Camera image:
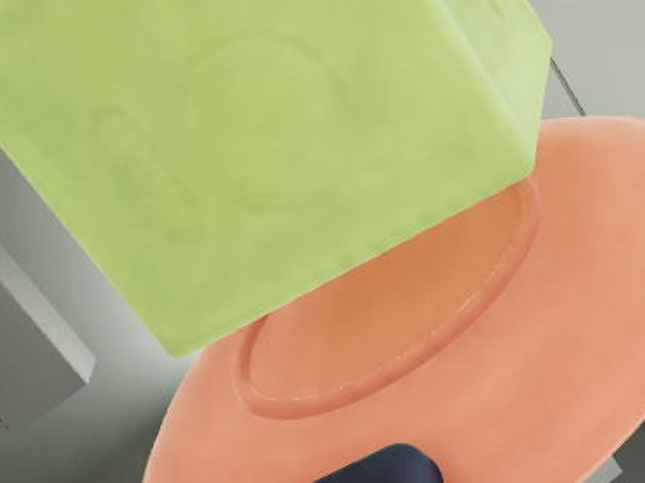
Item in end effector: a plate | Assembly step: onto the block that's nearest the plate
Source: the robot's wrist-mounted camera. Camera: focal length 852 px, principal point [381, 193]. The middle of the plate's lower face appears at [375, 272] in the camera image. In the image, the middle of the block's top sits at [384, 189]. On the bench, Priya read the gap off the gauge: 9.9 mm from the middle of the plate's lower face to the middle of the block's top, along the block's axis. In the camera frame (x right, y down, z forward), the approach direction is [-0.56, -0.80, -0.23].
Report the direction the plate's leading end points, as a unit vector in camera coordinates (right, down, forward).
[-0.54, -0.77, -0.34]
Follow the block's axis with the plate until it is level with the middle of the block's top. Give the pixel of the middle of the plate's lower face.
[337, 219]
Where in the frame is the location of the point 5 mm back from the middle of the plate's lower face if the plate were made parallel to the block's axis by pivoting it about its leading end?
[394, 298]
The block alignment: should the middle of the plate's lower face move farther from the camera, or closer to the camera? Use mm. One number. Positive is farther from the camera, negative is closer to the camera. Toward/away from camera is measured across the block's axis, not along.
-2
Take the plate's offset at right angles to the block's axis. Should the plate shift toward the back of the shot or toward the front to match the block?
Toward the front
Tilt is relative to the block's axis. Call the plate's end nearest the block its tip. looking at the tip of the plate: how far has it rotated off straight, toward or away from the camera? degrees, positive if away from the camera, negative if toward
-6.6°
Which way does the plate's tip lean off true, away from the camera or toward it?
Toward
